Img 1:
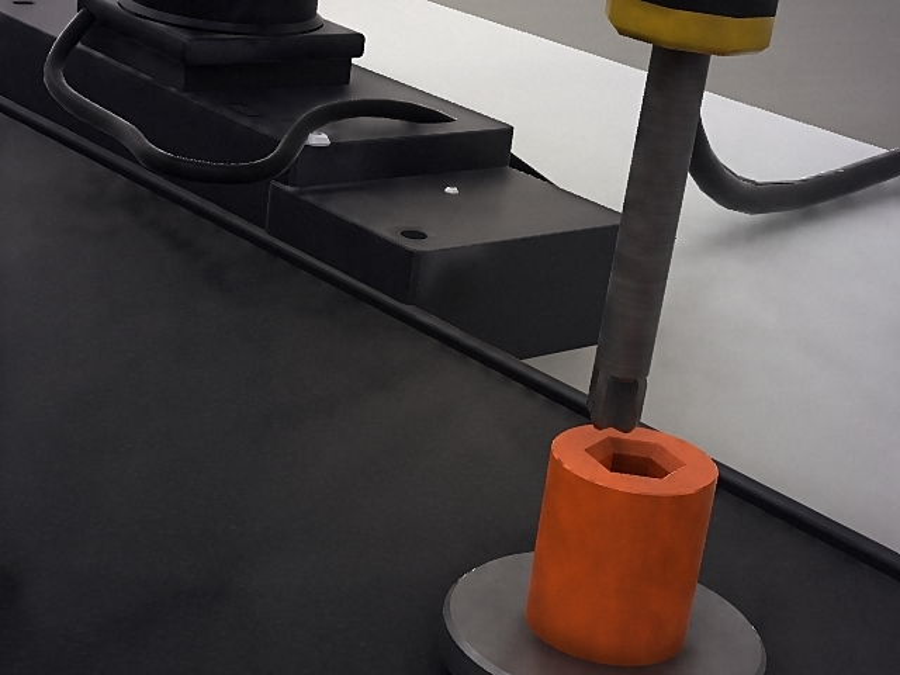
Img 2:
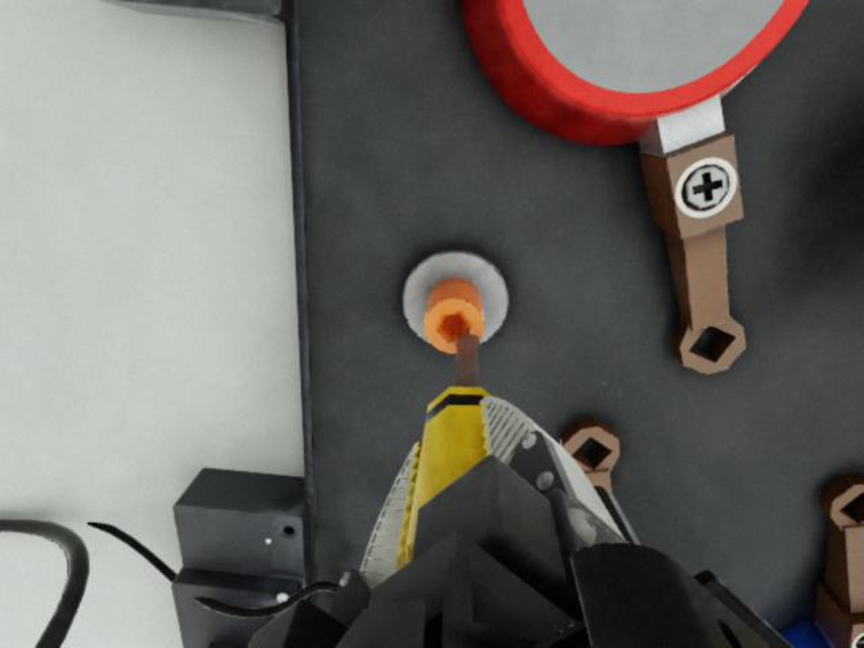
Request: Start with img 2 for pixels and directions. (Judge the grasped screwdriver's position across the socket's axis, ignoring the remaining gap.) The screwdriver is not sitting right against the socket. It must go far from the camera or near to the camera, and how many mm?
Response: Near to the camera, by 2 mm.
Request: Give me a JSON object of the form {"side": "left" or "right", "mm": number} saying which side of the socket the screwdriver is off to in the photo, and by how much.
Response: {"side": "right", "mm": 6}
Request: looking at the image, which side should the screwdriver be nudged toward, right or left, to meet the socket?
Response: left
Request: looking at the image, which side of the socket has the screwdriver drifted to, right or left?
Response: right
